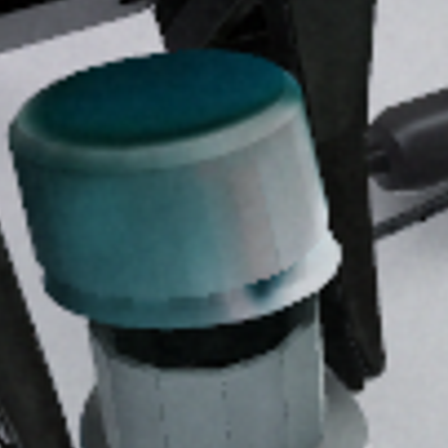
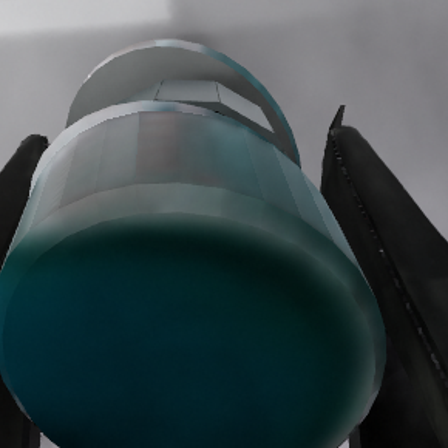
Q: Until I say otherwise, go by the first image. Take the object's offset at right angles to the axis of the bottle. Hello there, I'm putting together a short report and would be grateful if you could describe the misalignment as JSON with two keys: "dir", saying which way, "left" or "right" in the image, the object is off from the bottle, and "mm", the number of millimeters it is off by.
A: {"dir": "left", "mm": 1.3}
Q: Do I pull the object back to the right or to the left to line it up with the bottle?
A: right
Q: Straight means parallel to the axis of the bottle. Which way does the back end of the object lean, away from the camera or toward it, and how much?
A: Away from the camera, 9 degrees.
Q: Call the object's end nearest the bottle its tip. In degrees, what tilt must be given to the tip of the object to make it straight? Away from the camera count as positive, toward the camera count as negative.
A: +9°
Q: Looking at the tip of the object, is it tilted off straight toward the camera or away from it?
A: Toward
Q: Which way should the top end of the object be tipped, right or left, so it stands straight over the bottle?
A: It should be tipped right.
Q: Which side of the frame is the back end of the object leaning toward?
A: Left
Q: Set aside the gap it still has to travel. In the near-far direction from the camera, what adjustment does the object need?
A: Move it nearer the camera.
